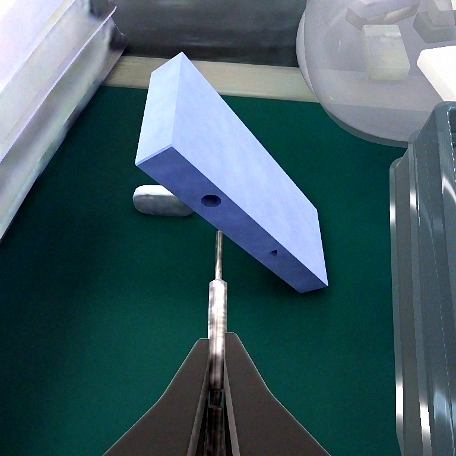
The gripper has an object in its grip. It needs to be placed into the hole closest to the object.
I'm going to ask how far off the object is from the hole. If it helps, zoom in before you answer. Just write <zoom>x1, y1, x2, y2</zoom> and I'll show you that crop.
<zoom>130, 120, 310, 300</zoom>
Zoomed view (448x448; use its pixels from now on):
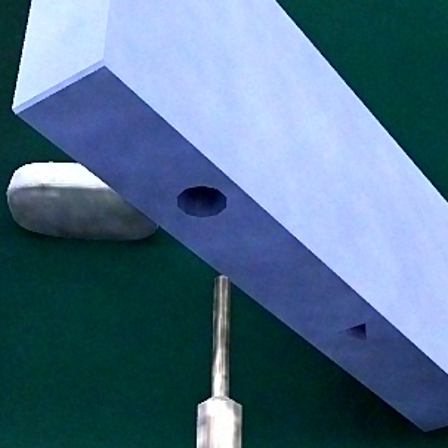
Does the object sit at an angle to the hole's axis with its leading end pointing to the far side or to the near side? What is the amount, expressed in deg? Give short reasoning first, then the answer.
If it were straight, the object would be seen about 57° from end-on
It's seen about 62° from end-on
Its rear end leans 62 - 57 = 5° to the far side, so its leading end points to the near side
Final answer: near side, 5°
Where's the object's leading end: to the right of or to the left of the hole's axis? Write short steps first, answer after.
Leading end at (222, 277), hole at (201, 202)
Gap along the axis ≈ 15.9 mm
Pushed straight in, it lands at (224, 186)
Its miss has a component of 21.9 px right
Scale that way ≈ 6.73 px/mm
Offset = 21.9 / 6.73 = 3.3 mm
Final answer: right
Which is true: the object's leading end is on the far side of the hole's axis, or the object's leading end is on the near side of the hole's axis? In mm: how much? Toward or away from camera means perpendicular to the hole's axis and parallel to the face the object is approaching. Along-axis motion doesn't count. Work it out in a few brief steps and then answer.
Leading end at (222, 277), hole at (201, 202)
Gap along the axis ≈ 15.9 mm
Pushed straight in, it lands at (224, 186)
Its miss has a component of 15.8 px to the near side
Scale that way ≈ 4.16 px/mm
Offset = 15.8 / 4.16 = 3.8 mm
Final answer: near side, 3.8 mm
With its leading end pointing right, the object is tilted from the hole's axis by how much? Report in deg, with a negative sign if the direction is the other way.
0
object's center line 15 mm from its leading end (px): (220, 378)
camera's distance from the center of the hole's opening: 14.9 cm
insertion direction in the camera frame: [0.00, -0.83, 0.56]
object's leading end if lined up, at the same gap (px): (198, 291)
